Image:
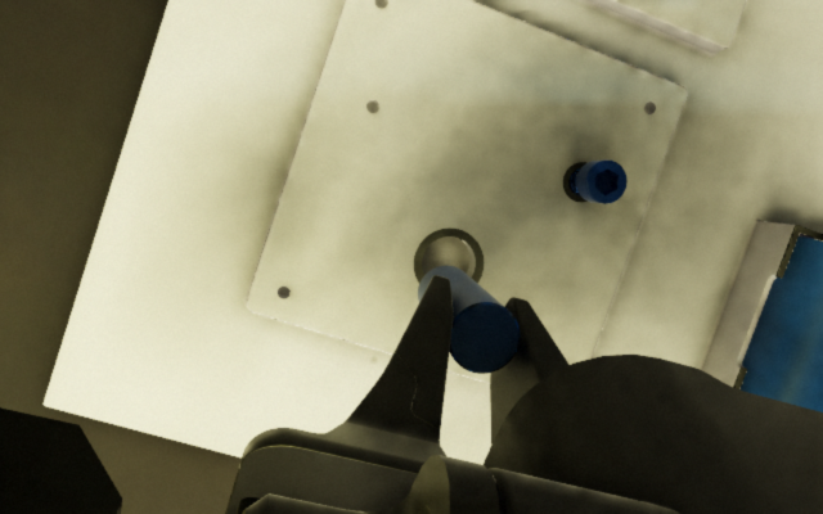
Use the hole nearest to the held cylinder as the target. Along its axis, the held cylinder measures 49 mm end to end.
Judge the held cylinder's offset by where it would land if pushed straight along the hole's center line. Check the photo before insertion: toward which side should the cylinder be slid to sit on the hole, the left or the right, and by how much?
The right, 4.4 mm

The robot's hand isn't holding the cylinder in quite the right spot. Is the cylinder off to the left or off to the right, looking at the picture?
It's off to the left.

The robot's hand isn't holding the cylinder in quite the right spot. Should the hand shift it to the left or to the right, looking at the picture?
It should shift it to the right.

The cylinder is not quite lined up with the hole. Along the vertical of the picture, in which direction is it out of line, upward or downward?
Downward

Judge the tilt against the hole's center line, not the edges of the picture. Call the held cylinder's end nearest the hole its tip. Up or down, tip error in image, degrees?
Up 2°

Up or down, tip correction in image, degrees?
Down 2°
